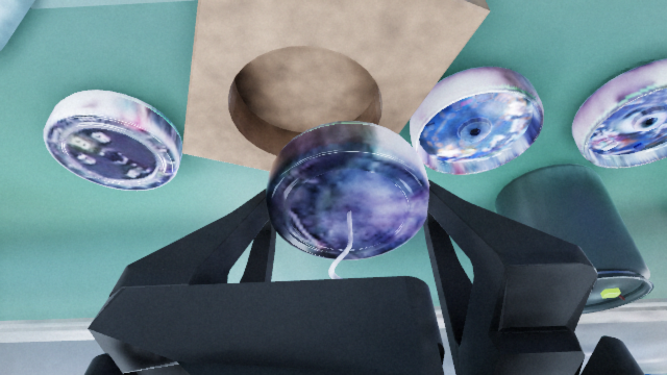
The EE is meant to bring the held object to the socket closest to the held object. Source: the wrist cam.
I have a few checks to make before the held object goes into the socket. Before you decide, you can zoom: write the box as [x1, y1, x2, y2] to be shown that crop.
[120, 0, 490, 370]
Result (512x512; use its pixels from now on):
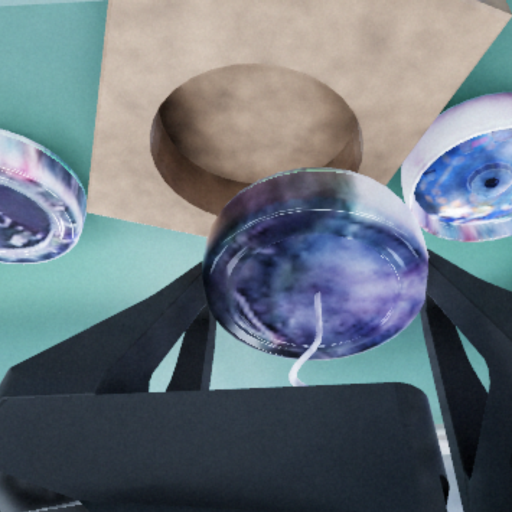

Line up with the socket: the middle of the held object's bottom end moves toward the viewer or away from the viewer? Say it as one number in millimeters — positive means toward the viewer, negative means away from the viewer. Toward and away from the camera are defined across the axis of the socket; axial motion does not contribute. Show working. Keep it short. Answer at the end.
Leading end at (314, 253), socket at (257, 155)
Gap along the axis ≈ 31.7 mm
Pushed straight in, it lands at (310, 176)
Its miss has a component of 21.4 px away from the viewer
Scale that way ≈ 2.21 px/mm
Offset = 21.4 / 2.21 = 9.7 mm
=> 9.7

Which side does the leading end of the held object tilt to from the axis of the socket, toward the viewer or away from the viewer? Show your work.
If it were straight, the held object would be seen about 54° from end-on
It's seen about 43° from end-on
Its rear end leans 54 - 43 = 11° toward the viewer, so its leading end points away from the viewer
=> Away

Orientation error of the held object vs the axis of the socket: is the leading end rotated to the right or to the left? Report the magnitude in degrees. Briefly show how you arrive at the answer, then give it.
Leading end at (314, 253)
30 mm back along its center line: (317, 331)
If it were straight, that would be at (318, 343)
The difference has a component of 2.2 px to the left
At about 3.79 px/mm, that's 2.2 / 3.79 = 0.6 mm
Its rear end leans asin(0.6 / 30) = 1° that way, so its leading end points to the right
=> 1° right
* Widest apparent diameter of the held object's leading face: 208 px
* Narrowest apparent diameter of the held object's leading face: 153 px
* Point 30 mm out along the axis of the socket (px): (255, 229)
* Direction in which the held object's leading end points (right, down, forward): [0.00, -0.69, 0.73]
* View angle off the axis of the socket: 44°
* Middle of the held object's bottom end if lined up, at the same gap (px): (255, 234)
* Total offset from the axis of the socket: 19.6 mm
